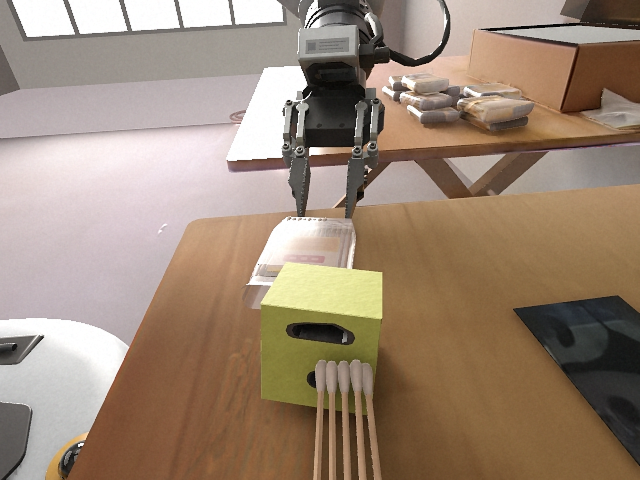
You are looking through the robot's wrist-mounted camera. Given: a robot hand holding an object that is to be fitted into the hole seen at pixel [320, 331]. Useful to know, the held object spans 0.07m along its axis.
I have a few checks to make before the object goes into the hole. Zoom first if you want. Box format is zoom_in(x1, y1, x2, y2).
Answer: zoom_in(260, 270, 470, 480)
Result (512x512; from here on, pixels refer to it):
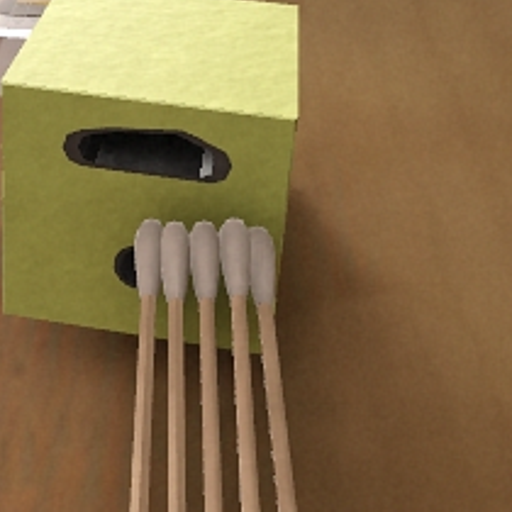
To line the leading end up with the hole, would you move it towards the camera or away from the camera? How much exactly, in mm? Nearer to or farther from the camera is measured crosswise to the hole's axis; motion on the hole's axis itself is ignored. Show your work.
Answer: Leading end at [203, 221], hole at [146, 150]
Gap along the axis ≈ 3.0 mm
Pushed straight in, it lands at [205, 209]
Its miss has a component of 43.9 px away from the camera
Scale that way ≈ 5.53 px/mm
Offset = 43.9 / 5.53 = 7.9 mm
Answer: towards, 7.9 mm
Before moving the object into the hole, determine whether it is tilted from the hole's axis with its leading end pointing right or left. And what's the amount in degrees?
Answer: left, 9°
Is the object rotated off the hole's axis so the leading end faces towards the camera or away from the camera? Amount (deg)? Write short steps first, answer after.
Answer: If it were straight, the object would be seen about 38° from end-on
It's seen about 48° from end-on
Its back end leans 48 - 38 = 10° away from the camera, so its leading end points towards the camera
Answer: towards, 10°
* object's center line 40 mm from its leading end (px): [211, 501]
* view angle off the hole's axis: 34°
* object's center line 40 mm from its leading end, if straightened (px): [167, 453]
